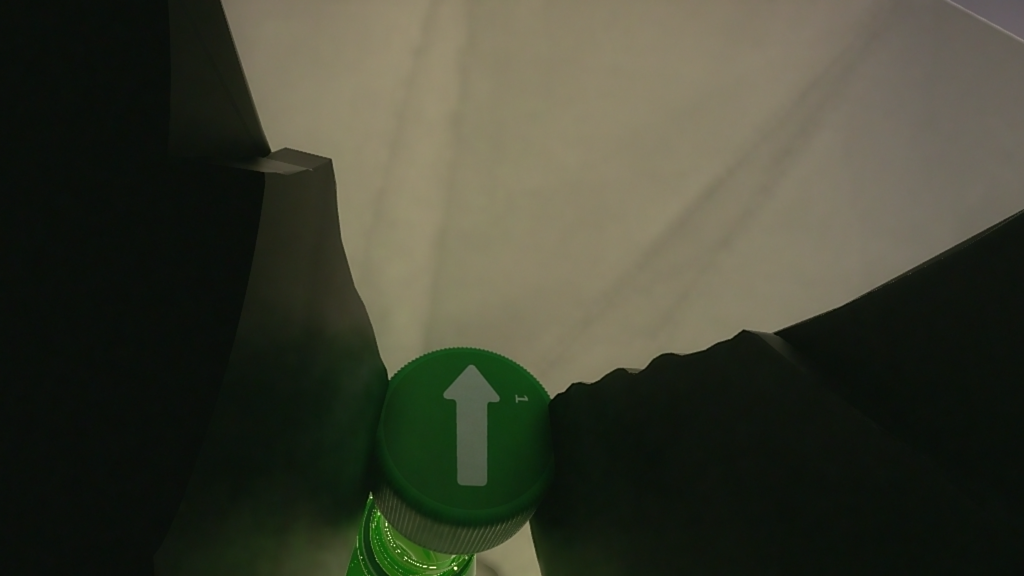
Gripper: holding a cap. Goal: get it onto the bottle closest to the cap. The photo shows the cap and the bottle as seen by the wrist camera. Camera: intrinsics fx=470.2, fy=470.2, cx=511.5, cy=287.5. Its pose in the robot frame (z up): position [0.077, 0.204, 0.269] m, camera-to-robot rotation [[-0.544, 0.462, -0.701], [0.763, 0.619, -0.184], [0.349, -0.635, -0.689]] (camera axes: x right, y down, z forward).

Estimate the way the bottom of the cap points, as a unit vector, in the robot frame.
[-0.03, 0.13, -0.99]
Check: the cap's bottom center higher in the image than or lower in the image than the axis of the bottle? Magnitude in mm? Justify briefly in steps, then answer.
Bottom at [459, 458], bottle at [434, 513]
Gap along the axis ≈ 46.1 mm
Pushed straight on, it lands at [406, 533]
Its miss has a component of 23.0 px down in the image
Scale that way ≈ 4.47 px/mm
Offset = 23.0 / 4.47 = 5.1 mm
=> 5.1 mm lower
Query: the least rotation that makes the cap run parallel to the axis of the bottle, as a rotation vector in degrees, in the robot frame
[-7, -2, 0]
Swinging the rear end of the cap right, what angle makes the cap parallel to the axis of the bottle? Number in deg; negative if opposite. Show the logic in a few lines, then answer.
Bottom at [459, 458]
10 mm back along its center line: [469, 429]
If it were straight, that would be at [476, 433]
The difference has a component of 7.9 px left
At about 6.28 px/mm, that's 7.9 / 6.28 = 1.3 mm
Its rear end leans asin(1.3 / 10) = 7° that way, so its bottom points right
=> 7
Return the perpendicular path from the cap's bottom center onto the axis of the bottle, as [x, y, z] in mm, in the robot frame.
[-7.7, 2.0, 0.0]
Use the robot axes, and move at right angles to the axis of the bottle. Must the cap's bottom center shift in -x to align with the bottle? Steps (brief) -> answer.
Move right ≈ 6.1 mm, along [-0.58, 0.81, 0.00]
Move down in the image ≈ -5.1 mm, along [0.81, 0.58, 0.00]
x: 6.1 × -0.58 + -5.1 × 0.81 = -7.7 mm
=> yes
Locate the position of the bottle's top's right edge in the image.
[482, 518]
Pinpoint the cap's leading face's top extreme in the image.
[464, 383]
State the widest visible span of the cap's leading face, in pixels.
178
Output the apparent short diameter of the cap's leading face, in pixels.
171
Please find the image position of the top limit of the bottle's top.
[439, 463]
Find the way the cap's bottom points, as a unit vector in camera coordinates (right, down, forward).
[-0.23, 0.69, 0.68]
